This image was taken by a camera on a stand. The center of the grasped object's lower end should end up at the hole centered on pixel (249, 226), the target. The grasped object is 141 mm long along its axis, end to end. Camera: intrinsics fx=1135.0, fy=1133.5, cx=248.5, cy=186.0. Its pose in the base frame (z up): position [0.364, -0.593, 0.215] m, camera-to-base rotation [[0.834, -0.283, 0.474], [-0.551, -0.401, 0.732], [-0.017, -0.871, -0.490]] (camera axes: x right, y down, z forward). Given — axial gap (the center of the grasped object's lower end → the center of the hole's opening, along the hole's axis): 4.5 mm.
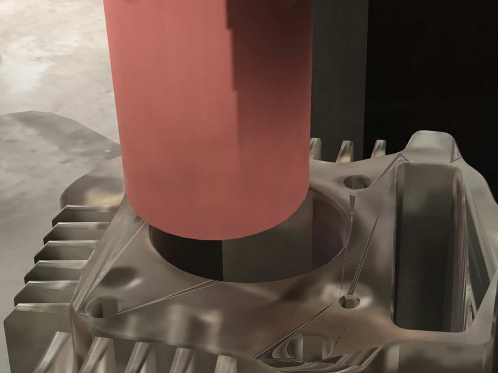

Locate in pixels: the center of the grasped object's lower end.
(217, 180)
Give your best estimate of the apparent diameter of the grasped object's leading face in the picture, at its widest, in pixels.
183 px
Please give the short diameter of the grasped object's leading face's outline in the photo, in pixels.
110 px
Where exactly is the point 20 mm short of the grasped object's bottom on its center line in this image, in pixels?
(214, 114)
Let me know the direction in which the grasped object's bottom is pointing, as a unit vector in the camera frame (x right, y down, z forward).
[0.02, 0.79, 0.61]
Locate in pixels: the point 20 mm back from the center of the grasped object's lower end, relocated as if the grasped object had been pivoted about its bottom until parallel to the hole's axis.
(214, 109)
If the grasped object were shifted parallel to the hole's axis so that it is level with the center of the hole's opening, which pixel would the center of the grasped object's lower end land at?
(217, 196)
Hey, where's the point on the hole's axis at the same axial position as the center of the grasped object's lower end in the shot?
(249, 209)
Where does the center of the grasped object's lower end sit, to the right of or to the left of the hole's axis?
Left
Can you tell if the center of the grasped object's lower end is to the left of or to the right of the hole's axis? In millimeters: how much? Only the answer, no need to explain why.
Left, 8 mm
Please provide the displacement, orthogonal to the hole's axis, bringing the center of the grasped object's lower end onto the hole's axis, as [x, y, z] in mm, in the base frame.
[-1.3, -16.7, 0.0]
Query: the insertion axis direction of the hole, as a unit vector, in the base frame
[0.00, 0.00, -1.00]
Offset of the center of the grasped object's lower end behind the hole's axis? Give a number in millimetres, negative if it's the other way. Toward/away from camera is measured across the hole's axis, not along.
15
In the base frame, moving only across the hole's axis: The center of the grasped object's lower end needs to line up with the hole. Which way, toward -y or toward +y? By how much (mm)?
-y, 17 mm
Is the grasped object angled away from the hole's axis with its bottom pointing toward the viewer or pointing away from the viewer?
Away
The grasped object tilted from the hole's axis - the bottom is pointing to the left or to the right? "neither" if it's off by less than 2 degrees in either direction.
neither
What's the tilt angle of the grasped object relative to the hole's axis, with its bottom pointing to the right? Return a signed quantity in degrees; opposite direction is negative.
0.4
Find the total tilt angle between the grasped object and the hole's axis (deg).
8.3 degrees
